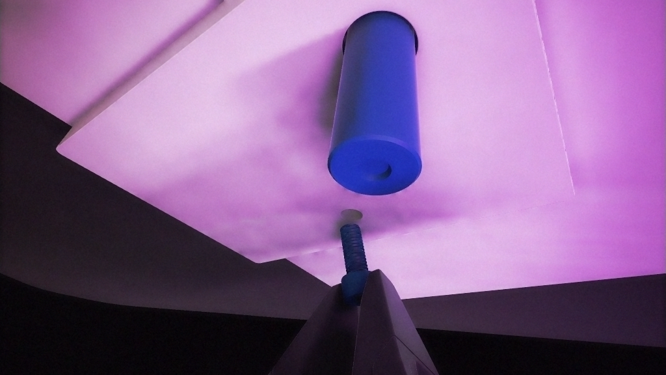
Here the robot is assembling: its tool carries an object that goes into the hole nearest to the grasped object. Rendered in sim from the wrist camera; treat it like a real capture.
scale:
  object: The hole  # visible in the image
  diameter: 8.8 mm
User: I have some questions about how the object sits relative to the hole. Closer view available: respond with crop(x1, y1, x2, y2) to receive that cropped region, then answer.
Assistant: crop(280, 170, 410, 300)
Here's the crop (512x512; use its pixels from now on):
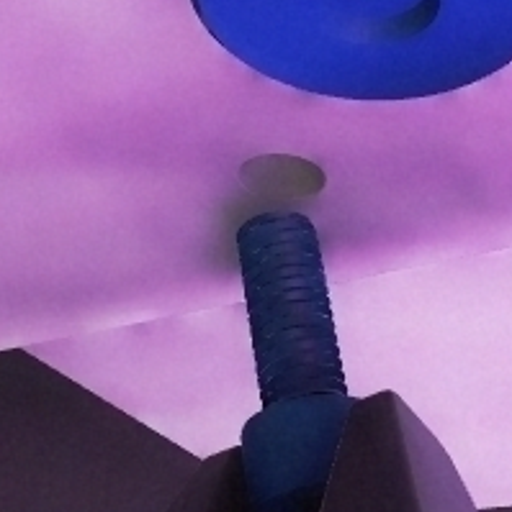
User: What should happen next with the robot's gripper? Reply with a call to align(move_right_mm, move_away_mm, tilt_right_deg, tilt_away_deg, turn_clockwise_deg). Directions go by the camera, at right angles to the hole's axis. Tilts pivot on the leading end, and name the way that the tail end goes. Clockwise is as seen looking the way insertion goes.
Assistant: align(0.1, 1.7, -13, 3, 0)
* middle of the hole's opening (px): (281, 178)
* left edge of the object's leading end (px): (235, 236)
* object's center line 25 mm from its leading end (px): (318, 478)
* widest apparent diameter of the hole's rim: 86 px
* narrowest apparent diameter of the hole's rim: 44 px
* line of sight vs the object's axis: 58.9 degrees
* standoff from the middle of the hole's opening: 7 mm
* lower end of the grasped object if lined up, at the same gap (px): (275, 240)
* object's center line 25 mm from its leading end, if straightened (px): (253, 483)
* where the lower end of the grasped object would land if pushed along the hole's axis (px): (281, 169)
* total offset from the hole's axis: 2 mm
